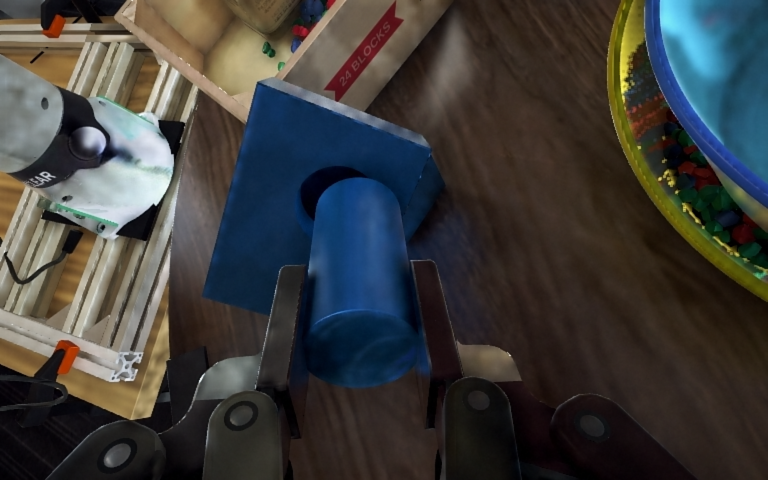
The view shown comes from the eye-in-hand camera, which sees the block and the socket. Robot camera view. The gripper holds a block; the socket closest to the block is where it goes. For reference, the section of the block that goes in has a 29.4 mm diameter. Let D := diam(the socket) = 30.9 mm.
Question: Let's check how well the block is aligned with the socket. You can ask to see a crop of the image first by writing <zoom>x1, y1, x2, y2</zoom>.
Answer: <zoom>200, 120, 530, 450</zoom>
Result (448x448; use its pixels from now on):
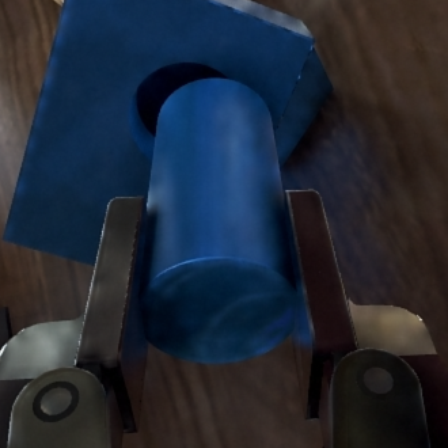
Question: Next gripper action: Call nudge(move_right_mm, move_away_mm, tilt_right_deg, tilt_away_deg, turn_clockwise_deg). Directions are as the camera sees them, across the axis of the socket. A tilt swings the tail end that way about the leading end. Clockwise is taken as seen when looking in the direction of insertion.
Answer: nudge(-7.0, 0.0, -2, -14, 0)
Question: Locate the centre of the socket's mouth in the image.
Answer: (188, 120)
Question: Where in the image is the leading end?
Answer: (214, 127)
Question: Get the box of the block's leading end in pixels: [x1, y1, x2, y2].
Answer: [157, 77, 271, 172]
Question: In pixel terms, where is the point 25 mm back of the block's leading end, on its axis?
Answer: (216, 189)
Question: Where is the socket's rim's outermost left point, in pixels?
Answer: (128, 116)
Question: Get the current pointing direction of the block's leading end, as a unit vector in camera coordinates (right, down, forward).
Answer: [-0.06, -0.61, 0.79]
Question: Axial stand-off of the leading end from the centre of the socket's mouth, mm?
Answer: 4.1 mm
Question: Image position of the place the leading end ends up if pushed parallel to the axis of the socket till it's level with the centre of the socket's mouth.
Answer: (214, 121)
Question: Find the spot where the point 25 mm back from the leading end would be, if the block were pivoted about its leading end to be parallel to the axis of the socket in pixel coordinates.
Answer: (214, 167)
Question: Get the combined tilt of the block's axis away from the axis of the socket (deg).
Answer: 14
